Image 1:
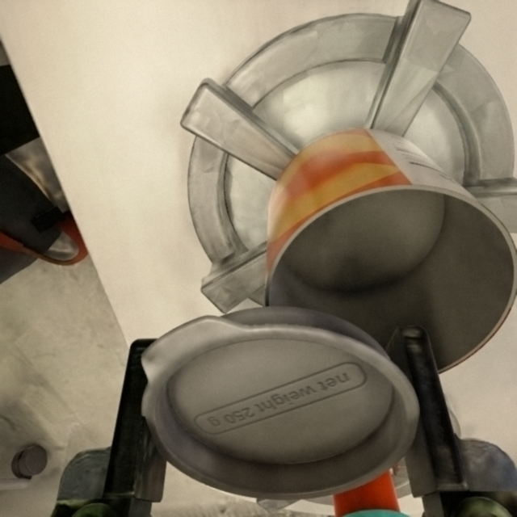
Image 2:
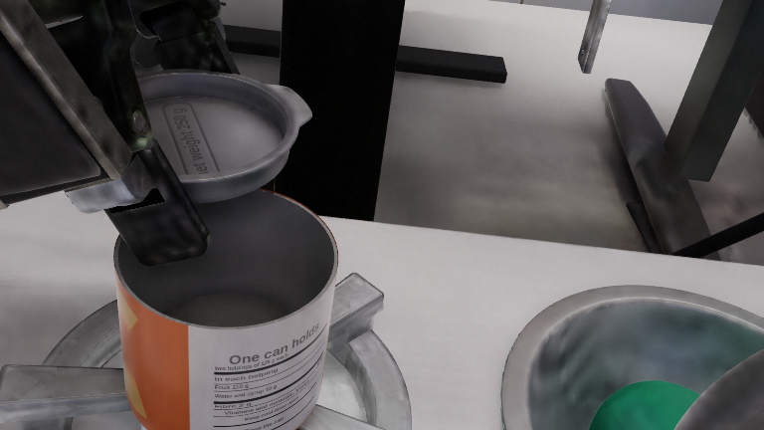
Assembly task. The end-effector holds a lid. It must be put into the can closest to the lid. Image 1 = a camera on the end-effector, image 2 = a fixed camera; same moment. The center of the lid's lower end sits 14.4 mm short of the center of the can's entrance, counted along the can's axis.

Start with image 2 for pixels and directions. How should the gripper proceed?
Shift the lid 11.2 mm right and 33.2 mm toward the camera. Then slide it straight in.
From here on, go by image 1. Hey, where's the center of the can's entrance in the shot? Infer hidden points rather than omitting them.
(387, 301)
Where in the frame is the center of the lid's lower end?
(278, 396)
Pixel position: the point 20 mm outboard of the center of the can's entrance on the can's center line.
(409, 356)
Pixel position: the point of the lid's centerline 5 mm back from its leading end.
(278, 413)
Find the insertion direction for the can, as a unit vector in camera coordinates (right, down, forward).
[0.04, -0.51, 0.86]
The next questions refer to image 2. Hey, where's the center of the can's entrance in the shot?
(229, 250)
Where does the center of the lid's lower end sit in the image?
(191, 145)
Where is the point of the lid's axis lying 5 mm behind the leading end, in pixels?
(191, 132)
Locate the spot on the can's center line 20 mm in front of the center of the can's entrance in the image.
(230, 196)
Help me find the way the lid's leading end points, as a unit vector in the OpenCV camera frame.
[-0.10, 0.79, 0.60]
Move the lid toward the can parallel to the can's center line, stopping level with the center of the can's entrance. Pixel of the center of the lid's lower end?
(192, 183)
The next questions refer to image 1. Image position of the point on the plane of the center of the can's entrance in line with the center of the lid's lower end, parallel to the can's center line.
(277, 356)
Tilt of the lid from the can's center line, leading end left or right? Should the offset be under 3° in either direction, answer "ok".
ok
